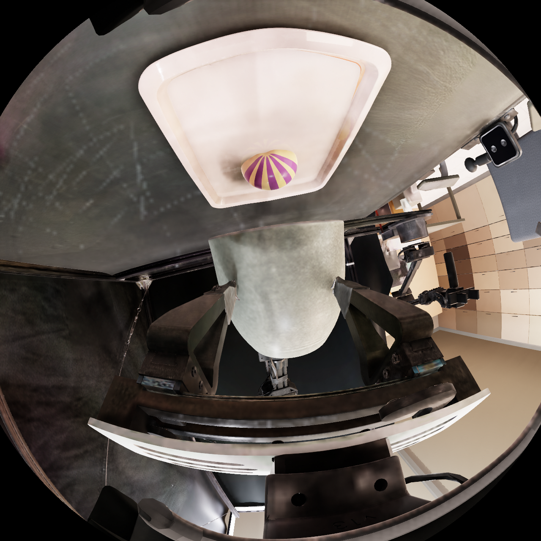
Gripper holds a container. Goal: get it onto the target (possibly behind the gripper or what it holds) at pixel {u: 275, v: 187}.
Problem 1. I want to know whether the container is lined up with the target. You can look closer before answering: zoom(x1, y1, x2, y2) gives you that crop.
zoom(170, 130, 370, 330)
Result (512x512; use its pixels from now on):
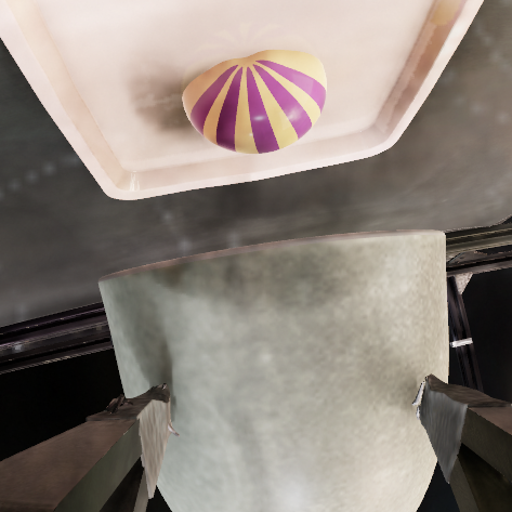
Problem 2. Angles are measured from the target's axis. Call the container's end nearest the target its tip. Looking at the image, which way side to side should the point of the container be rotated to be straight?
Left
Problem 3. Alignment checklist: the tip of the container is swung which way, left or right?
right
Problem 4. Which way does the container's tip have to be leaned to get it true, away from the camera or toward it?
Away
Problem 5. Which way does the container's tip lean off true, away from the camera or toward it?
Toward
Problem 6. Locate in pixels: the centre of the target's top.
[269, 145]
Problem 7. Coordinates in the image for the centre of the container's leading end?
[272, 251]
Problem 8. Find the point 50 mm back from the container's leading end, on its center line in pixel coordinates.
[290, 386]
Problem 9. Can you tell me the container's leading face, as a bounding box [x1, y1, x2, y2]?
[99, 227, 443, 275]
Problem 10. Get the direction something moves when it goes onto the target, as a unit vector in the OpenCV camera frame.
[-0.21, -0.98, 0.07]
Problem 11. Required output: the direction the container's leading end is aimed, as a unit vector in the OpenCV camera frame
[-0.13, -0.98, -0.14]
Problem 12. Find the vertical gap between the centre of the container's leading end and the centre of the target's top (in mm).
40.1 mm
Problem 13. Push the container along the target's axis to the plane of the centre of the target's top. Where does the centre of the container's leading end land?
[249, 153]
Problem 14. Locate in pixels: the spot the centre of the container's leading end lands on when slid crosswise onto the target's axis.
[294, 244]
